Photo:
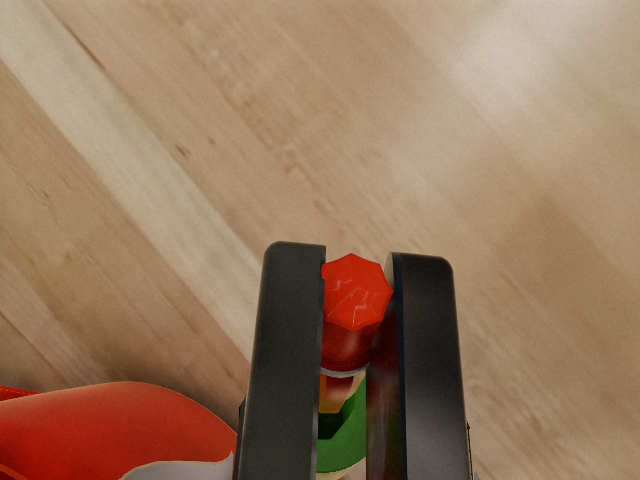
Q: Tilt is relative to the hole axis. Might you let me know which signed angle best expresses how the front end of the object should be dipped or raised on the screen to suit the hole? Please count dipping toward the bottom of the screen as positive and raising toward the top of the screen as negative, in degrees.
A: +2°

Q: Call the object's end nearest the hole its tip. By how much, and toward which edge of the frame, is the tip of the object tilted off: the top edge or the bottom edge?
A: 2° toward the top edge
